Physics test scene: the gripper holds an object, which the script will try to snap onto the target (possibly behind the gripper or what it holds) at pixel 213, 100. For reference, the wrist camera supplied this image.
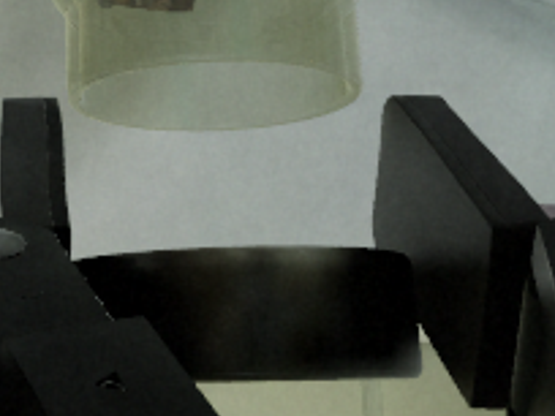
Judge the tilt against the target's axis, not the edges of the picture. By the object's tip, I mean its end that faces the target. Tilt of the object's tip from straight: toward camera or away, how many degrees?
Toward, 2°
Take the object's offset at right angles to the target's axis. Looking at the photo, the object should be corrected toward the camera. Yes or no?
No
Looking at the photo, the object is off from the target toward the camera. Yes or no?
Yes
